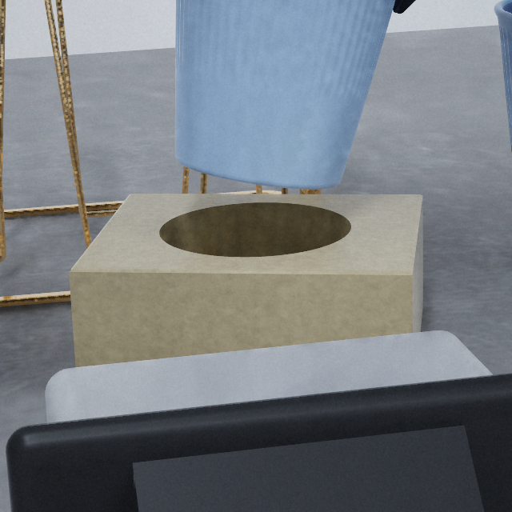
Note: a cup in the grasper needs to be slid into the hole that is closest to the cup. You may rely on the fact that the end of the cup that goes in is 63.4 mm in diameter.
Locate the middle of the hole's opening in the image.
(255,228)

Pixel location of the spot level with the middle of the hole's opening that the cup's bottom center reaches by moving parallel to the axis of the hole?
(259,222)

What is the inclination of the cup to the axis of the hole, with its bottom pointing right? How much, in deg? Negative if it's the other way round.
-10

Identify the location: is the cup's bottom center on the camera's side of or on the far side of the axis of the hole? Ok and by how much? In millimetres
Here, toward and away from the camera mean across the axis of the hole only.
far side, 6.4 mm

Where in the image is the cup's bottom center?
(257,172)

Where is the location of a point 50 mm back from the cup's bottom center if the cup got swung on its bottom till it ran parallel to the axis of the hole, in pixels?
(252,24)

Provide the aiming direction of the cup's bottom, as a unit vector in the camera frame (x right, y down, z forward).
[-0.15, 0.97, 0.20]

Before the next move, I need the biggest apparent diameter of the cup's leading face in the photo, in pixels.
167 px

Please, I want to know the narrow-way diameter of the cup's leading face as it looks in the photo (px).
25 px

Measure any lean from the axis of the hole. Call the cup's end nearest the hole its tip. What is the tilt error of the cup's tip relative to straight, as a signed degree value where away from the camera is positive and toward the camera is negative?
-6°

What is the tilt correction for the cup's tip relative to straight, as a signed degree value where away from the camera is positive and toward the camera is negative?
+6°

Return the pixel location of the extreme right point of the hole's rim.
(351,225)

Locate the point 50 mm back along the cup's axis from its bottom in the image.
(279,24)
